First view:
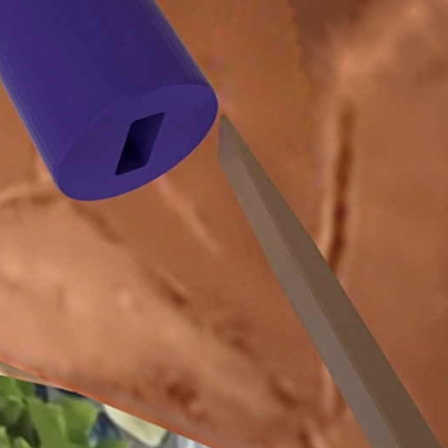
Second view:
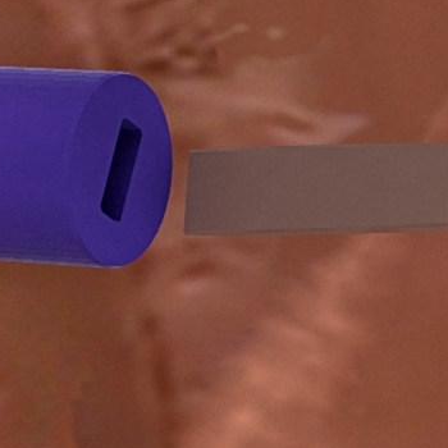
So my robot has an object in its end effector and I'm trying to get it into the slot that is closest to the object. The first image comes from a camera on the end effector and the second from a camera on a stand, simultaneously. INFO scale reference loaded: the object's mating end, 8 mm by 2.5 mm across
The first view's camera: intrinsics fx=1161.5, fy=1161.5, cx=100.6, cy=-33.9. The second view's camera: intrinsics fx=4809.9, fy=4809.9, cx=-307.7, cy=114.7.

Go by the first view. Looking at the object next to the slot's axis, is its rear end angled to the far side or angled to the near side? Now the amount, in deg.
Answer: near side, 4 degrees
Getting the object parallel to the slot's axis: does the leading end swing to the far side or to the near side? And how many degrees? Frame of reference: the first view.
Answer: near side, 4 degrees
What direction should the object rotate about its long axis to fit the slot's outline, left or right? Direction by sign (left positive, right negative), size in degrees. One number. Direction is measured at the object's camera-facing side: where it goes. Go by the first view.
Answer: -13
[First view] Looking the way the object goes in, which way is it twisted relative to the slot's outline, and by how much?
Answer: Counterclockwise, 13°
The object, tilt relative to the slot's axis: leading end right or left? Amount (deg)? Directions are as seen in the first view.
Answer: right, 2 degrees
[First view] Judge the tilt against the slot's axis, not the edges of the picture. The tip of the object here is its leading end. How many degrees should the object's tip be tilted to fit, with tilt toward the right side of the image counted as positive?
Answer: -2°
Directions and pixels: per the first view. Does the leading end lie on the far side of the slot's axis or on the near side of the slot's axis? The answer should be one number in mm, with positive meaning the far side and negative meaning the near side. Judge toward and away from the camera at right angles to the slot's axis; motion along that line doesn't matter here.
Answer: 3
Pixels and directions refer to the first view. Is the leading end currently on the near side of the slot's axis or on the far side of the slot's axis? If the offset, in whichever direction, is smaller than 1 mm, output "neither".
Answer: far side
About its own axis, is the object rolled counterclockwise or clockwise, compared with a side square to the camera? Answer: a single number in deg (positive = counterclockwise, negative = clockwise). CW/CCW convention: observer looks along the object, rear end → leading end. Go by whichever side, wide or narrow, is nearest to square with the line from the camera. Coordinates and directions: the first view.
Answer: -18
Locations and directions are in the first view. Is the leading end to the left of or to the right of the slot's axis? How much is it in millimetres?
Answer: right, 7 mm
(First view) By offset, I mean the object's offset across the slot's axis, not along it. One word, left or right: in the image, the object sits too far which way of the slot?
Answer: right
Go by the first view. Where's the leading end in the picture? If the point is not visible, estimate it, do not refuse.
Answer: (221,137)
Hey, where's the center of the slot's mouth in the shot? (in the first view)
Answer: (139,144)
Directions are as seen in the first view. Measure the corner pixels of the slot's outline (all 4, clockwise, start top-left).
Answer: (131,121), (166,110), (146,165), (113,176)
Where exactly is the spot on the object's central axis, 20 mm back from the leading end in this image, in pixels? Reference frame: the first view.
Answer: (325,312)
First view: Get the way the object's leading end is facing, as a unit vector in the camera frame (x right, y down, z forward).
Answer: [-0.39, -0.67, 0.63]
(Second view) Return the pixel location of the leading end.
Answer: (188,192)
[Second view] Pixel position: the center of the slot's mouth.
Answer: (121,170)
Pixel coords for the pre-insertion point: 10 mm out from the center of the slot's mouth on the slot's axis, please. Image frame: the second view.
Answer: (215,175)
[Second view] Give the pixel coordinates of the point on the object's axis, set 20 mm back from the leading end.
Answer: (372,188)
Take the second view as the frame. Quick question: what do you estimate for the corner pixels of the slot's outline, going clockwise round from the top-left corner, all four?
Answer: (123,115), (143,131), (119,224), (99,209)
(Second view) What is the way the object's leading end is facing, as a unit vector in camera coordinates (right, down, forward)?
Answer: [-0.76, 0.03, 0.65]
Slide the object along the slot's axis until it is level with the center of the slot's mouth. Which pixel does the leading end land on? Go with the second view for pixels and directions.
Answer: (164,190)
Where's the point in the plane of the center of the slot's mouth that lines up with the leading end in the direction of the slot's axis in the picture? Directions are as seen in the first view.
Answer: (208,117)
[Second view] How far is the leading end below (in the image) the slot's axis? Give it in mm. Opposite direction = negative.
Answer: 2
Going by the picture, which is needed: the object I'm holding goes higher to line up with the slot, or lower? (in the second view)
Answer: higher
